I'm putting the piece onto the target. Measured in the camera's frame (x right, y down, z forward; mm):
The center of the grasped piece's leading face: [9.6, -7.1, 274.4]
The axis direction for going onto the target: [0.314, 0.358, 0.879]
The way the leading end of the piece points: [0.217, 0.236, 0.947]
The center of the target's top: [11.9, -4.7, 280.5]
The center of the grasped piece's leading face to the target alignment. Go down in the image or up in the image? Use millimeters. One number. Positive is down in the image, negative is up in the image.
0.0
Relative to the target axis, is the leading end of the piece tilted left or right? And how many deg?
left, 6°
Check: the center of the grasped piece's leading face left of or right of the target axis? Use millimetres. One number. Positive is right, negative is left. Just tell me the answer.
-0.2
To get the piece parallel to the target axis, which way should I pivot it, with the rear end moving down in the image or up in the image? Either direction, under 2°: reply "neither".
up
